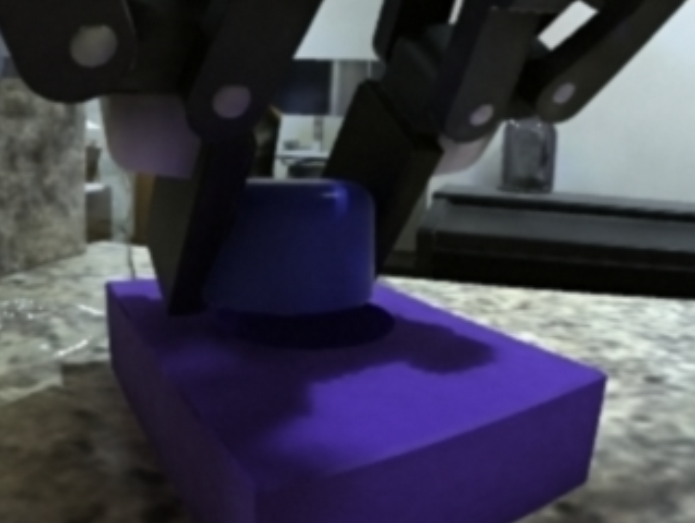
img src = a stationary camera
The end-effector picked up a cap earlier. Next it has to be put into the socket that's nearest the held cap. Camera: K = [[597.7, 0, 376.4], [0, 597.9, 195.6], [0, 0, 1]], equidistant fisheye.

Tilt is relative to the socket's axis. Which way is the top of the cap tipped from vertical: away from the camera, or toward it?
away
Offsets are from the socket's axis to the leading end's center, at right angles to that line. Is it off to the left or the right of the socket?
left
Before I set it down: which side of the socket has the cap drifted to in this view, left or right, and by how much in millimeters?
Left, 3.5 millimeters
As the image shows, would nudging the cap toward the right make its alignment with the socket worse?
No
